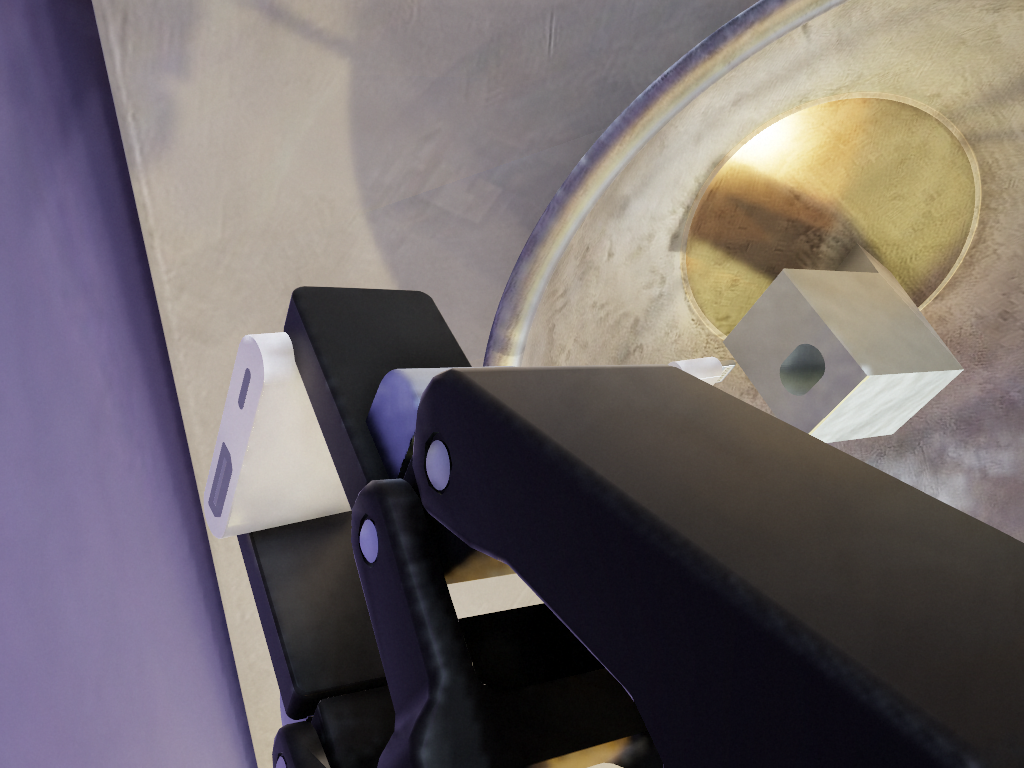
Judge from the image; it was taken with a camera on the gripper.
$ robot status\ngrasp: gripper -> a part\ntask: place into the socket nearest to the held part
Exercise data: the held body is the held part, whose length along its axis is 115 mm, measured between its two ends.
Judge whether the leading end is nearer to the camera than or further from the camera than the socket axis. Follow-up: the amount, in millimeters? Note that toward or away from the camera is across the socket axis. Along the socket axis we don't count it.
further, 3.5 mm

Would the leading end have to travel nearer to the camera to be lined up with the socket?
yes

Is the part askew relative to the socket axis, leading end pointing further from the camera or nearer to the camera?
further

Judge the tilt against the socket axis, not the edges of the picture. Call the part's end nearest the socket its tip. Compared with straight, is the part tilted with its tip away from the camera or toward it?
It's tilted with its tip away from the camera.

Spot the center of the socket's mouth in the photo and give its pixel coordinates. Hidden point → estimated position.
(801, 369)

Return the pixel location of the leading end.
(727, 370)

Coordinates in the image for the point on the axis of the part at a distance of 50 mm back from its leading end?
(563, 395)

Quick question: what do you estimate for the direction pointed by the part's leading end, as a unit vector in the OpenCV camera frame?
[0.77, -0.10, 0.63]

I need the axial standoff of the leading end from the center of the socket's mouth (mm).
21.6 mm

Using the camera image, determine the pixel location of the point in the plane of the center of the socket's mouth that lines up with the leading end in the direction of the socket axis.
(789, 367)

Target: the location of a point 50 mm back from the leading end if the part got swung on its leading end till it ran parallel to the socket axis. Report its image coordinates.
(552, 380)

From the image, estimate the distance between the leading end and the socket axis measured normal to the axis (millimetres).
3.6 mm
